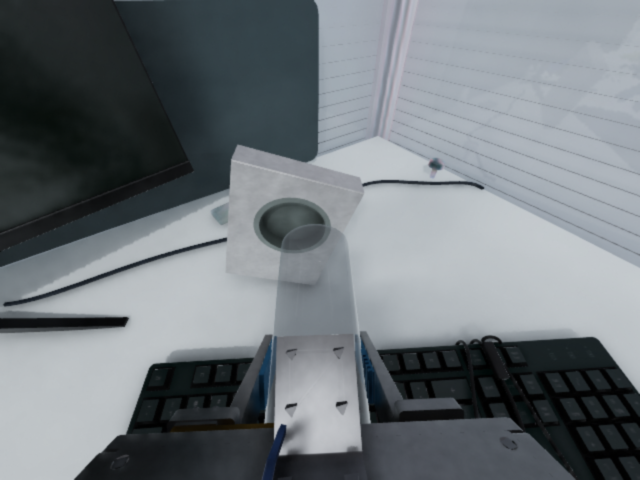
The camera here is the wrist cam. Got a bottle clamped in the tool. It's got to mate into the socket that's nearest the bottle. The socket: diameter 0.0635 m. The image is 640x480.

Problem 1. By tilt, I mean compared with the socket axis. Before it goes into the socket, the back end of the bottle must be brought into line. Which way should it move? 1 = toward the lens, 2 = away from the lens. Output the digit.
1
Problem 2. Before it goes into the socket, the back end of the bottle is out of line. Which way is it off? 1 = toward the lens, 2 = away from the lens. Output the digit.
2
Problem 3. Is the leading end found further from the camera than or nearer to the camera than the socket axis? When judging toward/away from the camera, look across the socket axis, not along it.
Further
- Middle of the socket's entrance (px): (292,228)
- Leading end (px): (314,242)
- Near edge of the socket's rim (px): (291,202)
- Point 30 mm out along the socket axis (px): (291,252)
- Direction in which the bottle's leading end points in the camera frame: [-0.02, -0.80, 0.61]
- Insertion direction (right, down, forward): [-0.04, -0.73, 0.68]
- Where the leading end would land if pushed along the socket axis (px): (314,232)
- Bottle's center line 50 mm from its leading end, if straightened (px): (316,288)
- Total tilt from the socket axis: 6°
